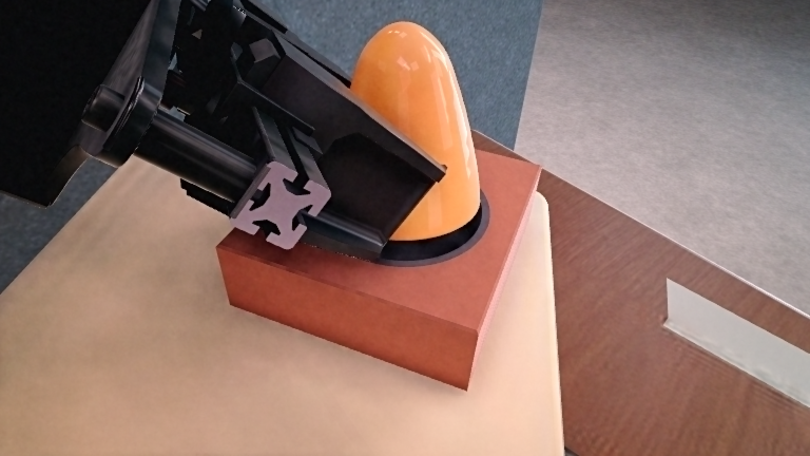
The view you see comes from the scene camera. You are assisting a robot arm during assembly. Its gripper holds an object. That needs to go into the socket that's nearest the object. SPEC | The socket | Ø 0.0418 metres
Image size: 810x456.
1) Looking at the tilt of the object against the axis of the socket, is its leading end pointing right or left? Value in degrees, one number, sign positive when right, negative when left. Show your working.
Leading end at (407,205)
30 mm back along its center line: (404,91)
If it were straight, that would be at (412,99)
The difference has a component of 9.2 px left
At about 4.47 px/mm, that's 9.2 / 4.47 = 2.1 mm
Its tail end leans asin(2.1 / 30) = 4° that way, so its leading end points right
So: 4

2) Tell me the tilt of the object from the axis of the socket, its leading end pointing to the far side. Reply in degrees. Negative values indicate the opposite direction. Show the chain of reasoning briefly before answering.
If it were straight, the object would be seen about 51° from end-on
It's seen about 59° from end-on
Its tail end leans 59 - 51 = 8° to the far side, so its leading end points to the near side
So: -8

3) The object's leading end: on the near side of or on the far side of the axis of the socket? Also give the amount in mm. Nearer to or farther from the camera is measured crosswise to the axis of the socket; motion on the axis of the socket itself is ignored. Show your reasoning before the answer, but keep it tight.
Leading end at (407,205), socket at (402,204)
Gap along the axis ≈ 2.2 mm
Pushed straight in, it lands at (406,212)
Its miss has a component of 7.0 px to the near side
Scale that way ≈ 2.43 px/mm
Offset = 7.0 / 2.43 = 2.9 mm
So: 2.9 mm to the near side
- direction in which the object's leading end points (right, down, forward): [0.02, 0.84, 0.55]
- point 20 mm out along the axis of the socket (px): (405,139)
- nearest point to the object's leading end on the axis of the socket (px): (402,198)
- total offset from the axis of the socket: 3.1 mm
